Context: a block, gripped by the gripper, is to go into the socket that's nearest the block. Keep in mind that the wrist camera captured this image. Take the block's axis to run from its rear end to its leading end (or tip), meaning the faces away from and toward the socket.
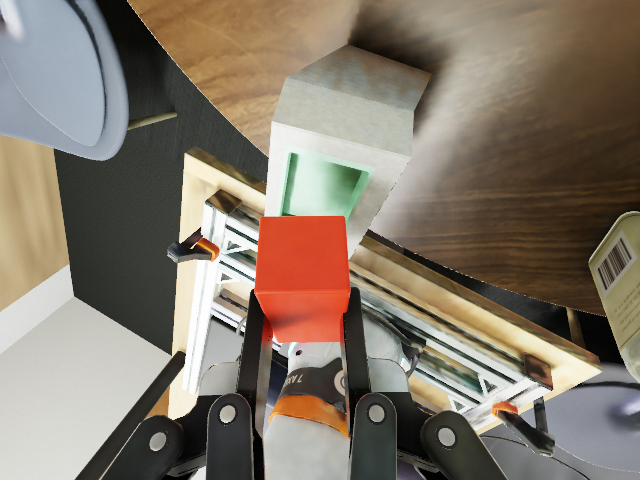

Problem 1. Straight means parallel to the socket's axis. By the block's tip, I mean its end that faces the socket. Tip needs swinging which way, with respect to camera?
Toward the camera.
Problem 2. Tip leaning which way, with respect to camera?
Away from the camera.
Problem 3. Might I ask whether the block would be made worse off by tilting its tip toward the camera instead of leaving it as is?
No
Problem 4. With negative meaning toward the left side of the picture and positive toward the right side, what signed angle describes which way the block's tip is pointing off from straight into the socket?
-9.6°
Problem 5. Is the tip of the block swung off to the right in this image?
No.
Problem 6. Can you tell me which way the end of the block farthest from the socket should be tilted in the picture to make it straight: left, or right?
Left
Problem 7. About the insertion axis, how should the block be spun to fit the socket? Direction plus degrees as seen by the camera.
CW 11.1°
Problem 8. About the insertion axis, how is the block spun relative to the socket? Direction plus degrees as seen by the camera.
CCW 11.1°
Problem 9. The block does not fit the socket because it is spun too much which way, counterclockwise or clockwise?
counterclockwise
